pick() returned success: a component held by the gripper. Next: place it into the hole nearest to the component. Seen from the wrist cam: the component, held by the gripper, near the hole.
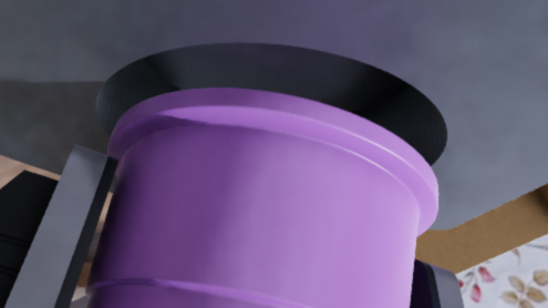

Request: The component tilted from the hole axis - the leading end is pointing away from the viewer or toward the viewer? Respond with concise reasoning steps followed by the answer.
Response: If it were straight, the component would be seen about 69° from end-on
It's seen about 66° from end-on
Its back end leans 69 - 66 = 3° toward the viewer, so its leading end points away from the viewer
So: Away

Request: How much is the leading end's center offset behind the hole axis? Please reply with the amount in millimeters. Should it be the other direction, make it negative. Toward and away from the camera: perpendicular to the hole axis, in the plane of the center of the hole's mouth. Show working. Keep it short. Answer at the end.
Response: Leading end at [271, 179], hole at [269, 141]
Gap along the axis ≈ 5.0 mm
Pushed straight in, it lands at [273, 153]
Its miss has a component of 12.2 px away from the viewer
Scale that way ≈ 2.26 px/mm
Offset = 12.2 / 2.26 = 5.4 mm
So: 5.4

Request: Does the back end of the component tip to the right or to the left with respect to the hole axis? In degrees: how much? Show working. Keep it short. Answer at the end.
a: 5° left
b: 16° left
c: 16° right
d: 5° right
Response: Leading end at [271, 179]
20 mm back along its center line: [249, 290]
If it were straight, that would be at [260, 293]
The difference has a component of 11.1 px to the left
At about 6.13 px/mm, that's 11.1 / 6.13 = 1.8 mm
Its back end leans asin(1.8 / 20) = 5° that way, so its leading end points to the right
So: a

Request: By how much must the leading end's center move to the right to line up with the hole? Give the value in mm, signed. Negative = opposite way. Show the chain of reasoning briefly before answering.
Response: Leading end at [271, 179], hole at [269, 141]
Gap along the axis ≈ 5.0 mm
Pushed straight in, it lands at [273, 153]
Its miss has a component of 5.5 px to the right
Scale that way ≈ 5.53 px/mm
Offset = 5.5 / 5.53 = 1.0 mm
So: -1.0
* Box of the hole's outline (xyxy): [96, 42, 447, 198]
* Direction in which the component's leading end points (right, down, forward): [0.18, -0.84, 0.52]
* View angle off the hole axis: 65°
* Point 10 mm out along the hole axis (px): [264, 195]
